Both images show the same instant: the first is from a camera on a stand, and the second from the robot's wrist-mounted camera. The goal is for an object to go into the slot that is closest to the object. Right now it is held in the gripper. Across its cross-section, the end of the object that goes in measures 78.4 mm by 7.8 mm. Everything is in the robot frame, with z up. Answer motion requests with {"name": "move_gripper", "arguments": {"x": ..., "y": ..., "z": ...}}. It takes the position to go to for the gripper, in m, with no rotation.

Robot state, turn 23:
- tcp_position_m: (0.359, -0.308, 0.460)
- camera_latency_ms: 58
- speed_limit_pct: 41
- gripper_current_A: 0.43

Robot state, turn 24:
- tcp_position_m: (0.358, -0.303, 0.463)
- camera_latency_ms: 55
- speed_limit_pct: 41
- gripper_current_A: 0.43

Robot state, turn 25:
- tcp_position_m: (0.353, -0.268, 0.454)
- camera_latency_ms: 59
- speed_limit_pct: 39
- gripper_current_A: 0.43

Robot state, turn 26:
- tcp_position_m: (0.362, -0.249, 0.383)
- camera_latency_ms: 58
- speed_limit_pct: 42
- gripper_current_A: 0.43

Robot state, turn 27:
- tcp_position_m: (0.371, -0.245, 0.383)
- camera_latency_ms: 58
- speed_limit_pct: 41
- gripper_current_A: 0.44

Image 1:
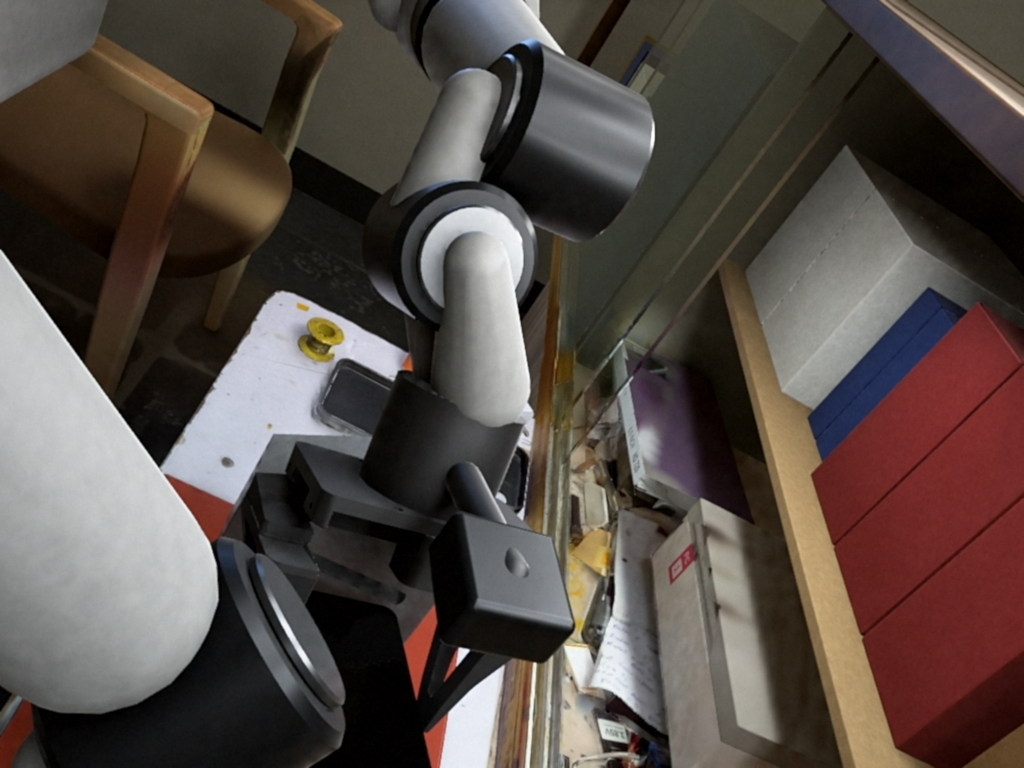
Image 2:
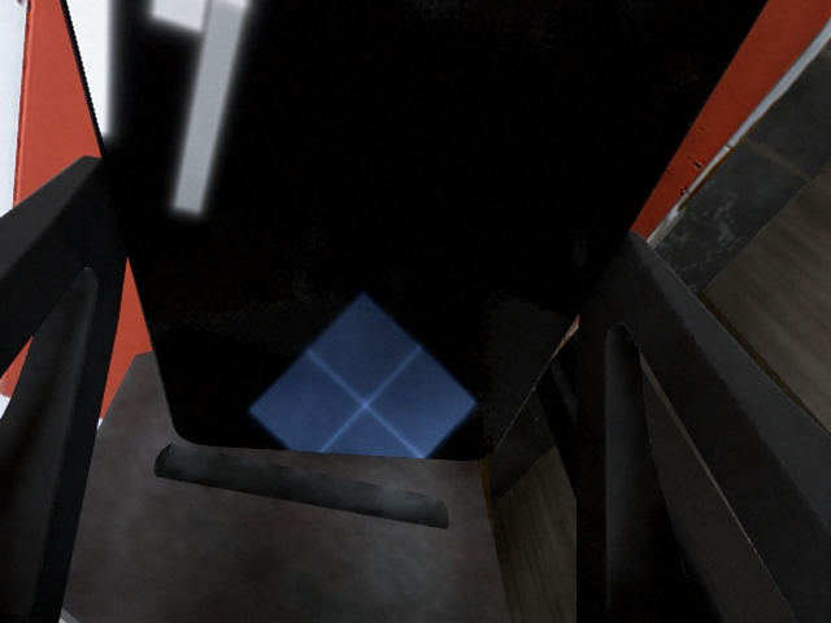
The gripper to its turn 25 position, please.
{"name": "move_gripper", "arguments": {"x": 0.353, "y": -0.268, "z": 0.454}}
